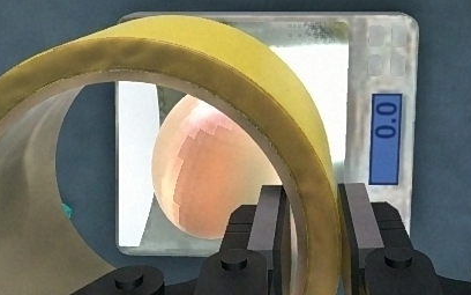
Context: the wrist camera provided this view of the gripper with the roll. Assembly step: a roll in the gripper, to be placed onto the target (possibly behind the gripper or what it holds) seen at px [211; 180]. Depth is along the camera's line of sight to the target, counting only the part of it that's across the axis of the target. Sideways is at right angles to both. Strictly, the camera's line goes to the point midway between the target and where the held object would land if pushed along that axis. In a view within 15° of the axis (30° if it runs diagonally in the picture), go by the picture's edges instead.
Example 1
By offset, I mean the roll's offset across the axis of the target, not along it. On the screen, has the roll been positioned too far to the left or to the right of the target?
It has been positioned too far to the left.
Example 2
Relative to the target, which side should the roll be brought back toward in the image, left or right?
Right
